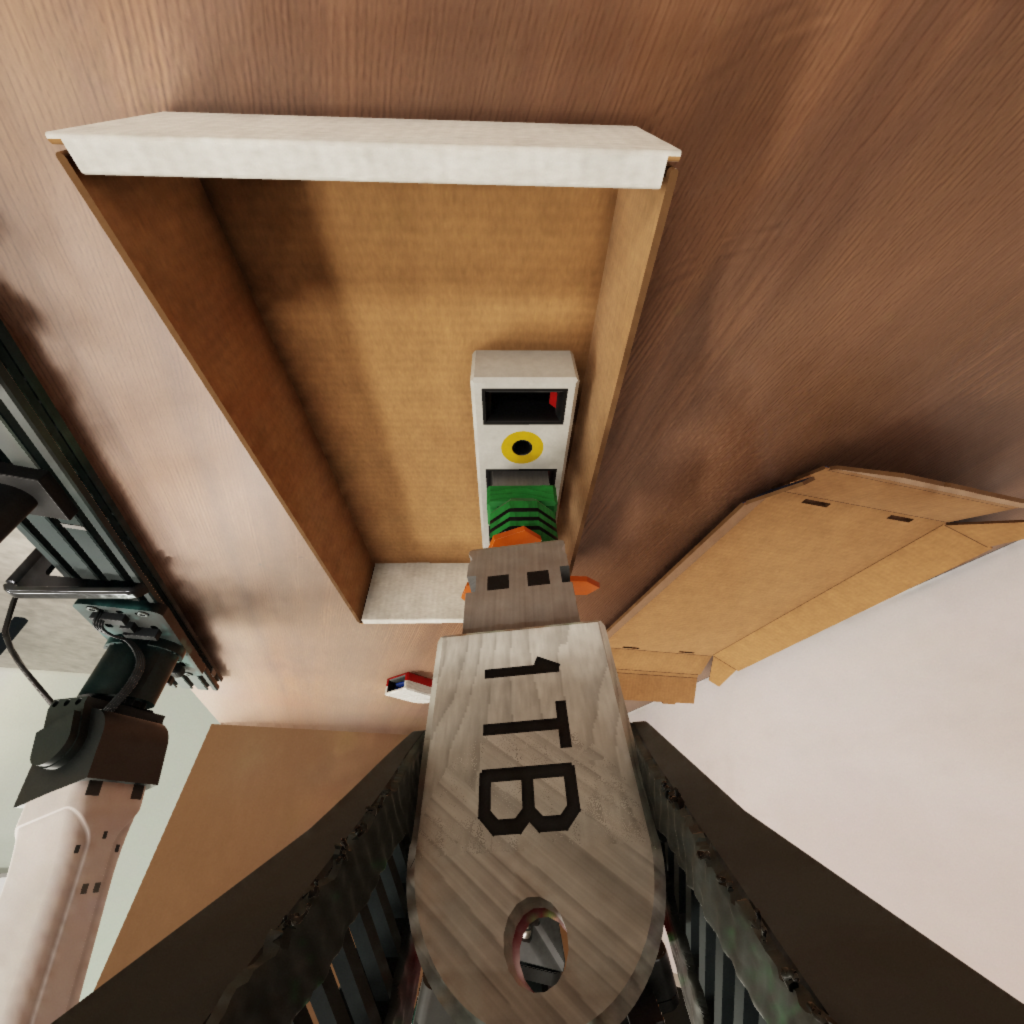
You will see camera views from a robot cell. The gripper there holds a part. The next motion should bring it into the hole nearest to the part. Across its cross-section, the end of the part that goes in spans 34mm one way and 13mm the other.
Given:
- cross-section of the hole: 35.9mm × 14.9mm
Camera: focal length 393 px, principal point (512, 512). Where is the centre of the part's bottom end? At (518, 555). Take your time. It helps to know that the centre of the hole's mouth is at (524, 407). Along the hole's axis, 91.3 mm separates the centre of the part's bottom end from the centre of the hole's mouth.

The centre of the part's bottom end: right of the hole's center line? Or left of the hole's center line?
left

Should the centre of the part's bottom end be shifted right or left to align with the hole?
right

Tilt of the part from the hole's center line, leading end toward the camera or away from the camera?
away

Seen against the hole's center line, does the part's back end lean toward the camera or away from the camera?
toward

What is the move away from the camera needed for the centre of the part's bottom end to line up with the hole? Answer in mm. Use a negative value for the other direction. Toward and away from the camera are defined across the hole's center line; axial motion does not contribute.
0.5

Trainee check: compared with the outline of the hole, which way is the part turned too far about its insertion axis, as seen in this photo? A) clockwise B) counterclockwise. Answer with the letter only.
B

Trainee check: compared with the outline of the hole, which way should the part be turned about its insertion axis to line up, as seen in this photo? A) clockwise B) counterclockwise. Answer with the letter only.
A

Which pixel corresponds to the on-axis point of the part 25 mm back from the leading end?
(521, 610)

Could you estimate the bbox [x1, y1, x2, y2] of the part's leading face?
[470, 537, 564, 572]

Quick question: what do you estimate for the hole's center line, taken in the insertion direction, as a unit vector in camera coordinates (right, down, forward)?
[-0.02, -0.77, 0.64]

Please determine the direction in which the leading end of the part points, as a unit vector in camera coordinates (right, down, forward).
[-0.03, -0.61, 0.79]
